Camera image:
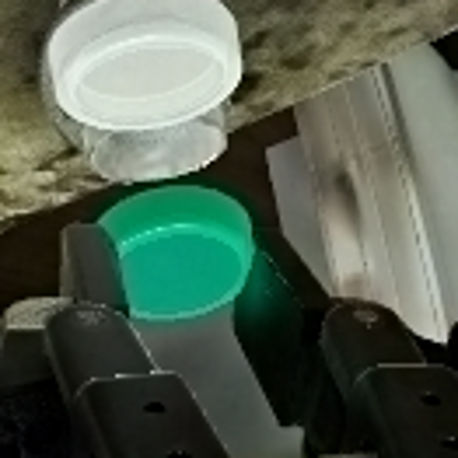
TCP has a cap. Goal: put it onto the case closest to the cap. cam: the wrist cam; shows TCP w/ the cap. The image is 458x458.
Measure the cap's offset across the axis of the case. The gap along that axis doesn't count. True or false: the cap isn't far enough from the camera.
False
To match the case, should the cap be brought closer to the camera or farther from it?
Closer
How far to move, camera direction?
3.8 mm toward the camera.
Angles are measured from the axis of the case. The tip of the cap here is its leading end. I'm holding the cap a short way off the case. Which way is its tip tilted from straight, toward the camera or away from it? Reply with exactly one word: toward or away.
away
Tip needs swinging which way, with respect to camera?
Toward the camera.
